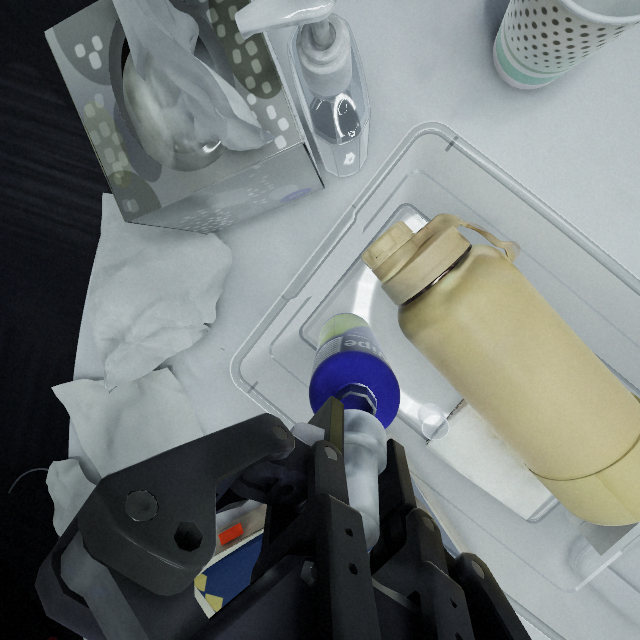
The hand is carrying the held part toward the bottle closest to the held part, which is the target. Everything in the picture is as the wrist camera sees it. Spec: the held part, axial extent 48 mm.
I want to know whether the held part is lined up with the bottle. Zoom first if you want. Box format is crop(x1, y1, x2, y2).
crop(270, 350, 430, 510)
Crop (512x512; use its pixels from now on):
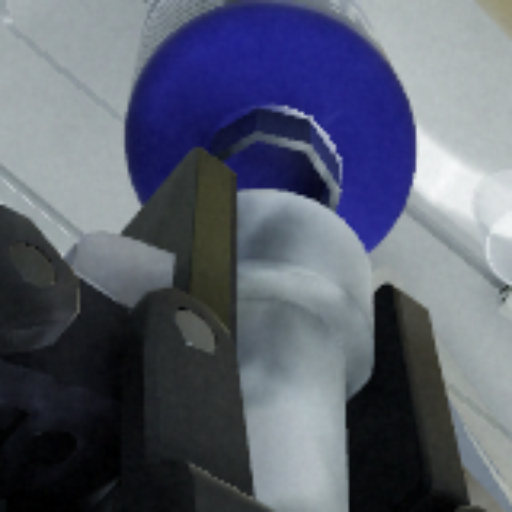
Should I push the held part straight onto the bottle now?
No. Swing the held part's tail end 12.0 degrees nearer to the camera, pivoting on its leading end. Then slide it straight on.
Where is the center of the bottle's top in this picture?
(268, 200)
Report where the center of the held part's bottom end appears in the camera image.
(268, 274)
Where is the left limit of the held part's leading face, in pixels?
(166, 264)
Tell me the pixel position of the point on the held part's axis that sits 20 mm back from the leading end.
(259, 379)
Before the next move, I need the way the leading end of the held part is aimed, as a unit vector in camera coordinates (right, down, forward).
[0.14, -0.36, 0.92]
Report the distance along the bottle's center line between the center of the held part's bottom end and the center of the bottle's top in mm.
25.8 mm
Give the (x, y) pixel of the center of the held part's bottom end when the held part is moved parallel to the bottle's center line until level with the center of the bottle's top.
(272, 199)
